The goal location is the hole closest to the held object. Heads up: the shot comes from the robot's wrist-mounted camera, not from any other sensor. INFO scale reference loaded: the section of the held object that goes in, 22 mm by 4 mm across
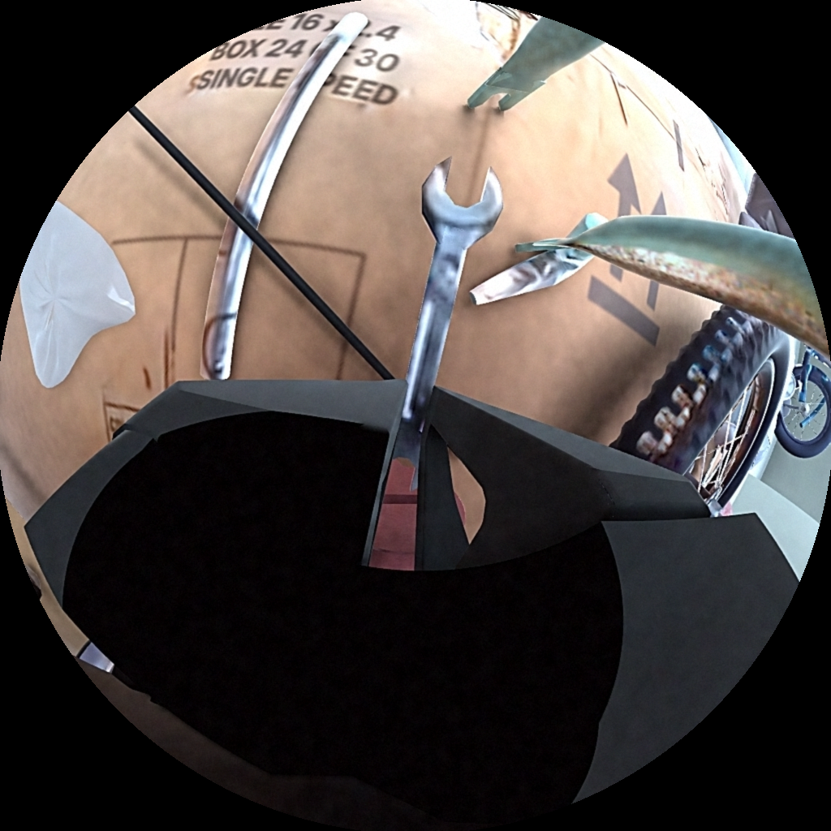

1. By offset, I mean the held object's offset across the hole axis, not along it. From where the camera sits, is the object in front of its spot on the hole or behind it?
in front
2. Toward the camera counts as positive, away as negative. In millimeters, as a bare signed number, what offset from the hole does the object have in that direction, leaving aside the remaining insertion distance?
3.4
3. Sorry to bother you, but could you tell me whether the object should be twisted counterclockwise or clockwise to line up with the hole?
Counterclockwise
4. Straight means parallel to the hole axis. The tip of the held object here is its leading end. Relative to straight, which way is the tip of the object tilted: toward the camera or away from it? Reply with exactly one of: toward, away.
away
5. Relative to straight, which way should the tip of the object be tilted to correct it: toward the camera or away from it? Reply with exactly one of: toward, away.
toward
